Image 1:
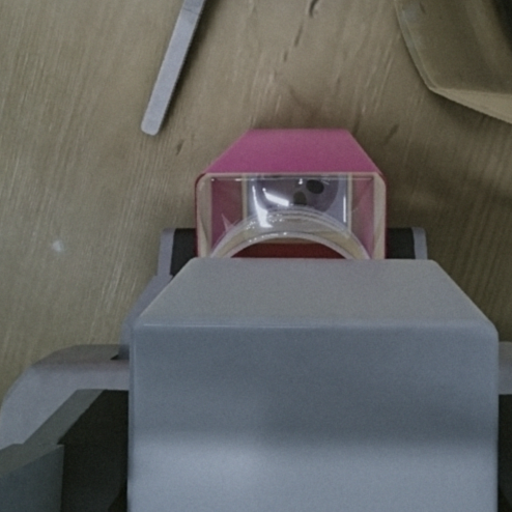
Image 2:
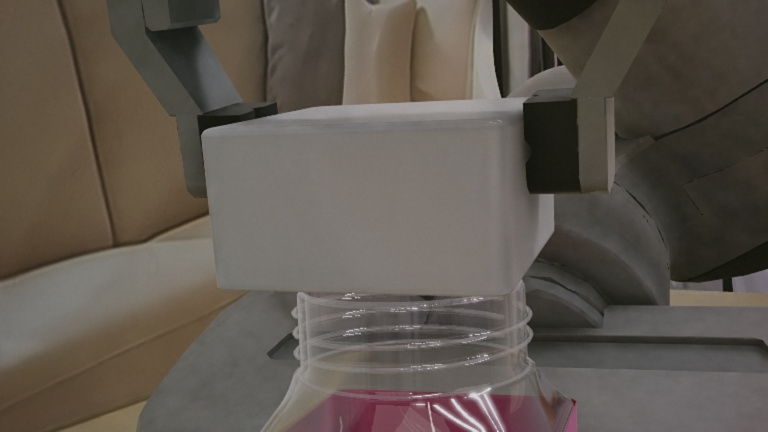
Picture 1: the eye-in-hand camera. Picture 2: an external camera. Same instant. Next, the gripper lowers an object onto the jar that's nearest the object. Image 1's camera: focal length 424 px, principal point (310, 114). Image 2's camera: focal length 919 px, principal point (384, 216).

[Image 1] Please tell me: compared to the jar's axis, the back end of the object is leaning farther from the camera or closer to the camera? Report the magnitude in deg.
Closer, 6°
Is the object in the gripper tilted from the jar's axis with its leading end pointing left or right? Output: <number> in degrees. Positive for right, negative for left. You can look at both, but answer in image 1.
1
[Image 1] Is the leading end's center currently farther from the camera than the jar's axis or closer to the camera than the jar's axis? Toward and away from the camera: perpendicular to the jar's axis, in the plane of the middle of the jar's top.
Farther
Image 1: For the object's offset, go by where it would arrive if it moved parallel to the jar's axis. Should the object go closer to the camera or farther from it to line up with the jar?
Closer
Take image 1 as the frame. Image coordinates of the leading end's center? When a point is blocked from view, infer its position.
(312, 385)
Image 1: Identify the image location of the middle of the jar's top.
(287, 326)
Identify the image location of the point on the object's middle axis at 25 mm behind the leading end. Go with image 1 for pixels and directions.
(312, 484)
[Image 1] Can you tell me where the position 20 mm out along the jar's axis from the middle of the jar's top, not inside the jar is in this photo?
(283, 392)
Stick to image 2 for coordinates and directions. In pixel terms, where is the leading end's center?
(399, 257)
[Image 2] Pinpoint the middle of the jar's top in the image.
(410, 283)
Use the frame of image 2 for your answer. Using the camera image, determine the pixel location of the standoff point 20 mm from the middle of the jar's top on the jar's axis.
(405, 177)
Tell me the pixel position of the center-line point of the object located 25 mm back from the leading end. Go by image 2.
(392, 134)
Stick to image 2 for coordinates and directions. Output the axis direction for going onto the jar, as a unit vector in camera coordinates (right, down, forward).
[0.05, 1.00, 0.08]
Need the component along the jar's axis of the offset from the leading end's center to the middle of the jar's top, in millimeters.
3.4 mm
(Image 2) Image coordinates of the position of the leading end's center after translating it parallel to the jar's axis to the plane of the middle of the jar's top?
(400, 274)
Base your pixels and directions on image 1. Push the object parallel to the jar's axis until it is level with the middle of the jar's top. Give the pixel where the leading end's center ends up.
(311, 374)
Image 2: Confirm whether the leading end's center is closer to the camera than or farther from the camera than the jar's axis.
Farther
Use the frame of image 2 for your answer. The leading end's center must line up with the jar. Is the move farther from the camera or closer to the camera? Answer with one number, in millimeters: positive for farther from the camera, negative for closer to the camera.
-12.6
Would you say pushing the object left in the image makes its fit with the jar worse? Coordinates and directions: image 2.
Yes
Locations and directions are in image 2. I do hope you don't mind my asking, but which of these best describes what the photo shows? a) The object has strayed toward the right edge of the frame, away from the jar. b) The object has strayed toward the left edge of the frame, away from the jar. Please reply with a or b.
b
